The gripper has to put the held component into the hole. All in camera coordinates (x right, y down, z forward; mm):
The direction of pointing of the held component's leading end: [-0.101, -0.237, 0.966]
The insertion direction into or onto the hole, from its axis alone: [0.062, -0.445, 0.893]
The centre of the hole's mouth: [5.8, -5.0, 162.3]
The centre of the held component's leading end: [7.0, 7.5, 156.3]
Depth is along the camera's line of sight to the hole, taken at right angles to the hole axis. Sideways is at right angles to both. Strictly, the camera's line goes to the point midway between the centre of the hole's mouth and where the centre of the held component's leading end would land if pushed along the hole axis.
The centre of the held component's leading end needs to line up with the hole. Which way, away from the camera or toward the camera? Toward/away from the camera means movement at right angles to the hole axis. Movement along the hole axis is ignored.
toward
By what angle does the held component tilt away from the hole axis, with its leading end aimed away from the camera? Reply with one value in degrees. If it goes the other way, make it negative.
13
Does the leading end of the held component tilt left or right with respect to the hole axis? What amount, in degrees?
left, 9°
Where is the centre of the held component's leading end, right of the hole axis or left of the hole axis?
right
